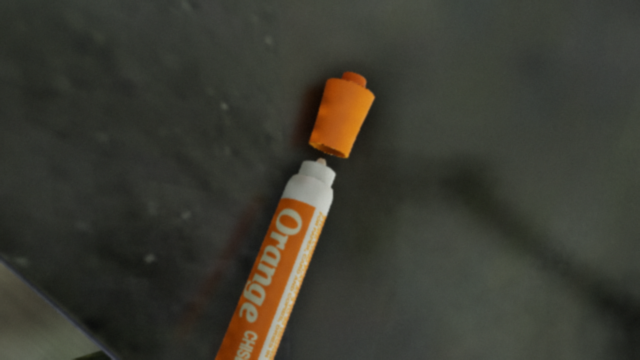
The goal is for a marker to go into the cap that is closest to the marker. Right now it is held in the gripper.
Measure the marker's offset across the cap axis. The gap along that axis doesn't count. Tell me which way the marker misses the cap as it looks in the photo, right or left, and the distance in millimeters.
Left, 0.7 millimeters
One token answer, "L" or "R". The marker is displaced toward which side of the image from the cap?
L
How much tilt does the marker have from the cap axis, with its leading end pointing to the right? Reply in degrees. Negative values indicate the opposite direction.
1
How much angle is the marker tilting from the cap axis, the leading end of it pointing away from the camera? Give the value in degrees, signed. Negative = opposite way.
12
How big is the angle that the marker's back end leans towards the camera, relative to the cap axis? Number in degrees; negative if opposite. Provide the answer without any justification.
12
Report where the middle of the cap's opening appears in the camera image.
(328, 149)
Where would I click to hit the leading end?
(322, 158)
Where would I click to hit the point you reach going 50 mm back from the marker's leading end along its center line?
(270, 293)
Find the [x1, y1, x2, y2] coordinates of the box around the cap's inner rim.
[310, 142, 346, 157]
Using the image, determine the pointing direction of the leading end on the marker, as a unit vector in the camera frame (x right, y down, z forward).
[0.34, -0.89, 0.31]
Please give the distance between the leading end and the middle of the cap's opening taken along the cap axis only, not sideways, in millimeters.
3.8 mm
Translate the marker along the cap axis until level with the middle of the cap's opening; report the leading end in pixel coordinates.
(326, 148)
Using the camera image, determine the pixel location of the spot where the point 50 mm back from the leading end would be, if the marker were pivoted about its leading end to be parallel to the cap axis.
(273, 293)
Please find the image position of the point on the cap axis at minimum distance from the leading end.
(324, 159)
